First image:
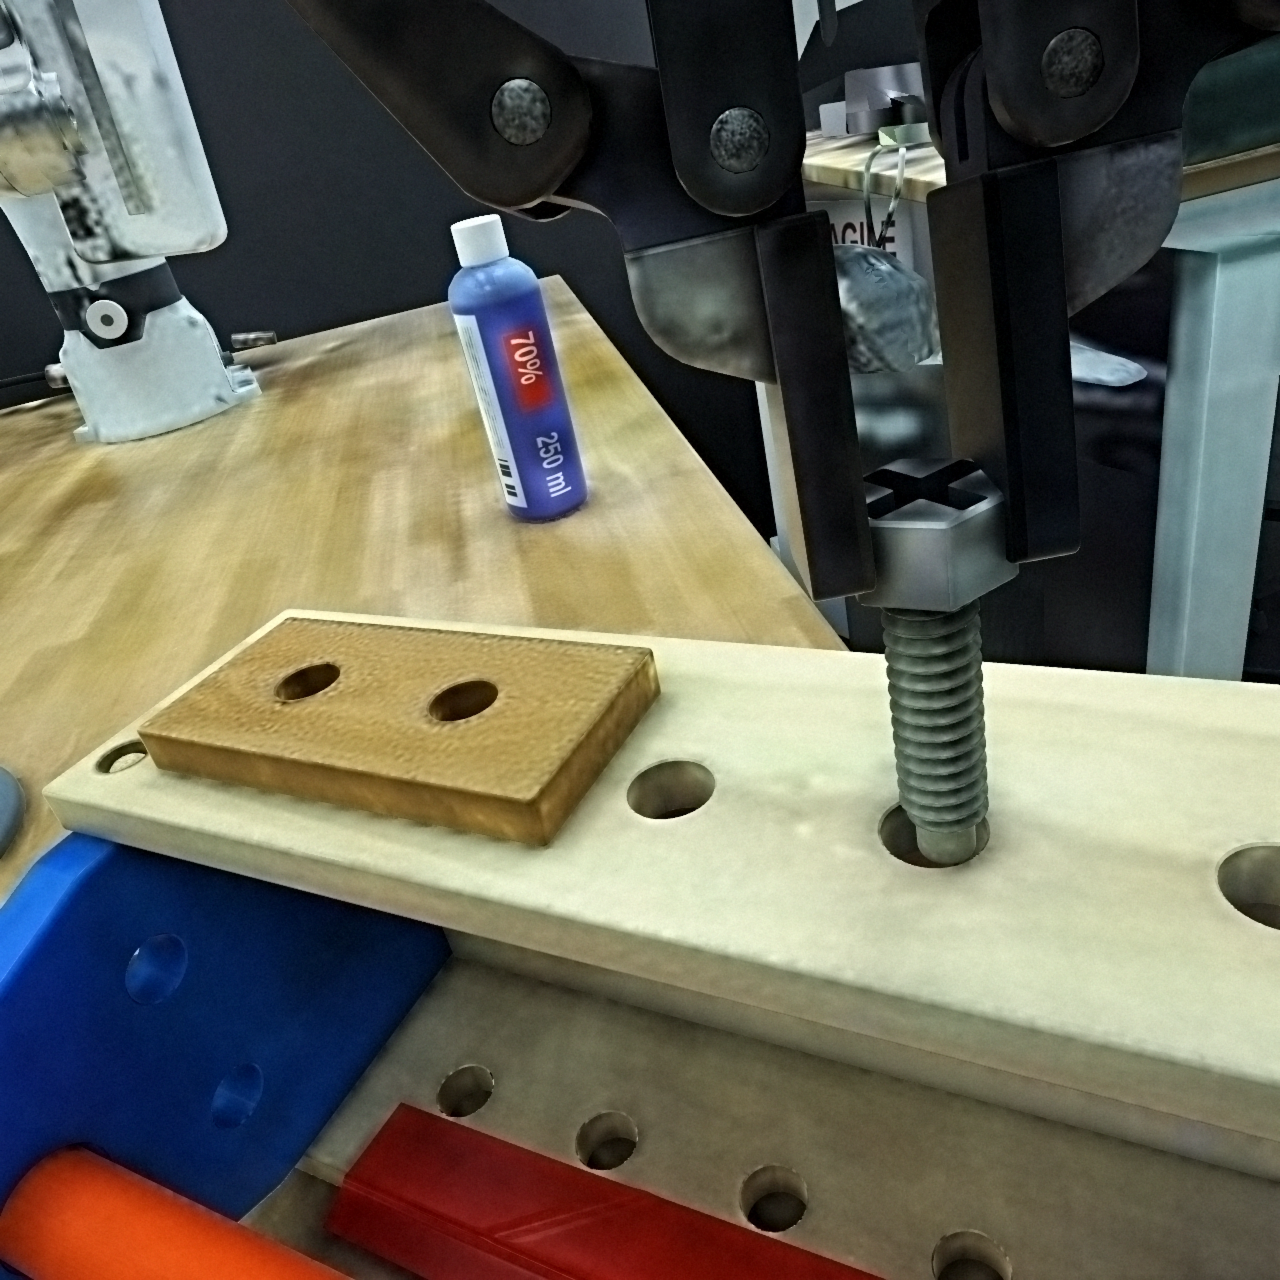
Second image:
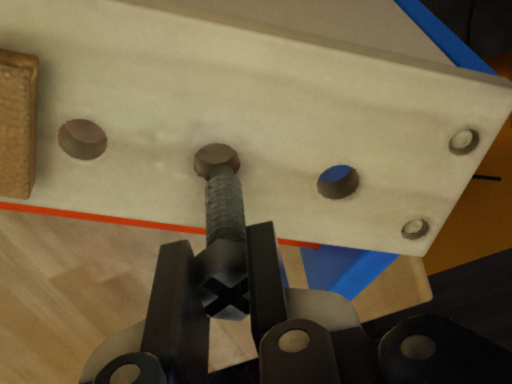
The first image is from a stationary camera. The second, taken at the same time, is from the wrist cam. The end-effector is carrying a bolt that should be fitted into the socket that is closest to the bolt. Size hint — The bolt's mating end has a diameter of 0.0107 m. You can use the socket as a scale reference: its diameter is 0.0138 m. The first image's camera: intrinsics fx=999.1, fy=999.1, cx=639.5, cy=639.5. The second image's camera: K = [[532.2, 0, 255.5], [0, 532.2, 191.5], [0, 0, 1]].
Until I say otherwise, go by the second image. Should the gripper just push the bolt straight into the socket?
Not yet. Shift the bolt 2 mm to the left and 4 mm nearer to the camera. Then slide it straight in.
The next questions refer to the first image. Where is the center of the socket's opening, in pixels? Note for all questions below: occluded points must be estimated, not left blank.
[932, 829]
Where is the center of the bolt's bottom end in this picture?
[946, 846]
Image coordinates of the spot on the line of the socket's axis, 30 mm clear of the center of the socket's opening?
[920, 642]
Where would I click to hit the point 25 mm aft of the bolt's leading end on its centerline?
[935, 690]
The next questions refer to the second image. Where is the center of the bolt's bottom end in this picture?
[222, 173]
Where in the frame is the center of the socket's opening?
[216, 163]
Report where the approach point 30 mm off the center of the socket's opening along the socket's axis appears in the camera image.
[221, 226]
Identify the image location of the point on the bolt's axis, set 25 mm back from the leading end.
[225, 224]
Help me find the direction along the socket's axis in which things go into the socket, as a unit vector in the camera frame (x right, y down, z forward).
[-0.10, -0.60, 0.79]
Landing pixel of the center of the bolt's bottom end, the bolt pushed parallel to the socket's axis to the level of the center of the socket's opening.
[222, 172]
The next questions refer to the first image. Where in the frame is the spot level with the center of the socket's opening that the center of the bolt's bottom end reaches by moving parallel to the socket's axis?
[946, 848]
